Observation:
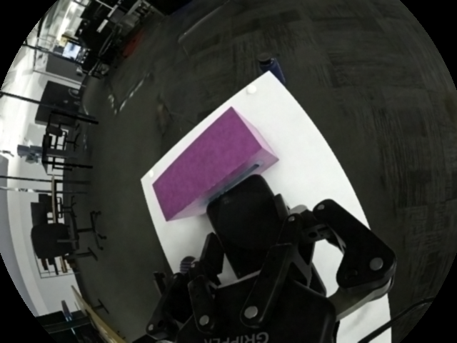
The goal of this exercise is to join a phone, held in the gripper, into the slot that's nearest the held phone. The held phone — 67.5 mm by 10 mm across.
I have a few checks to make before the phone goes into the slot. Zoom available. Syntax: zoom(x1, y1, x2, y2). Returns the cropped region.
zoom(170, 140, 310, 280)
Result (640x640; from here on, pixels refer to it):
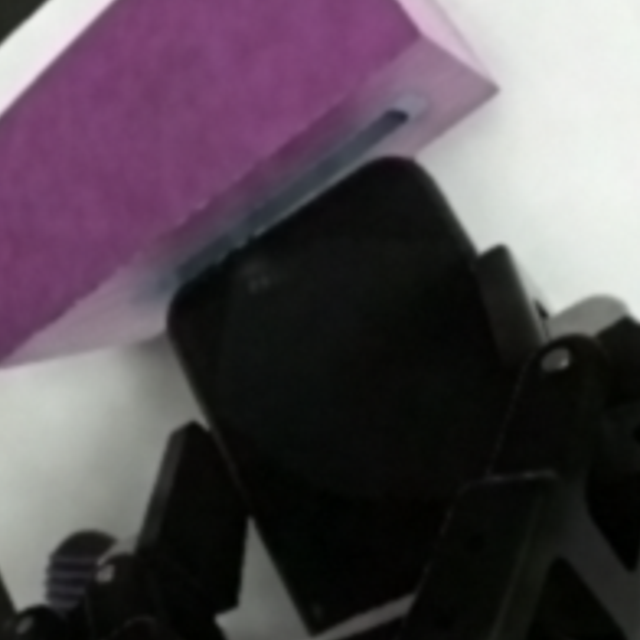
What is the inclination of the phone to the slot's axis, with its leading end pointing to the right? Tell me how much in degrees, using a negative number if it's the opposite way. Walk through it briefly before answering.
Leading end at (279, 228)
50 mm back along its center line: (388, 436)
If it were straight, that would be at (396, 431)
The difference has a component of 9.8 px to the left
At about 4.98 px/mm, that's 9.8 / 4.98 = 2.0 mm
Its rear end leans asin(2.0 / 50) = 2° that way, so its leading end points to the right
=> 2
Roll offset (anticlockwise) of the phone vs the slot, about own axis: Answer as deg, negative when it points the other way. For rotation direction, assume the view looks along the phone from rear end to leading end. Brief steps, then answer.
Across its leading end, its midline runs from (178, 293) to (390, 154)
Matched to the slot, that would run from (188, 294) to (384, 150)
So it's rolled about 7° clockwise
=> -7
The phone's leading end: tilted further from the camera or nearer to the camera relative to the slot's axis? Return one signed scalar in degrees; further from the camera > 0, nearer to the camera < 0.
6
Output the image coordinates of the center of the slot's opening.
(270, 210)
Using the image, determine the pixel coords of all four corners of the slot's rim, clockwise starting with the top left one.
(138, 295), (391, 107), (414, 115), (175, 290)
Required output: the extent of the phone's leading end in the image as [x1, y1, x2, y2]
[167, 148, 396, 295]
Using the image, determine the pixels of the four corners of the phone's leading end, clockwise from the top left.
(167, 292), (383, 148), (396, 159), (189, 295)
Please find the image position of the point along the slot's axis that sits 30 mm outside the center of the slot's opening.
(340, 332)
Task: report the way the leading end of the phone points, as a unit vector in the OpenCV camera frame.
[-0.42, -0.79, 0.44]
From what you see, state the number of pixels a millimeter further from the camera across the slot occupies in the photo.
1.2
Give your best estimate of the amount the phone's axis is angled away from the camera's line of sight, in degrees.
70
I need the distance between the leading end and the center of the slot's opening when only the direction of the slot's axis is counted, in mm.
3.9
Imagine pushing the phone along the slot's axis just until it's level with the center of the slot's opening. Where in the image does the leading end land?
(270, 212)
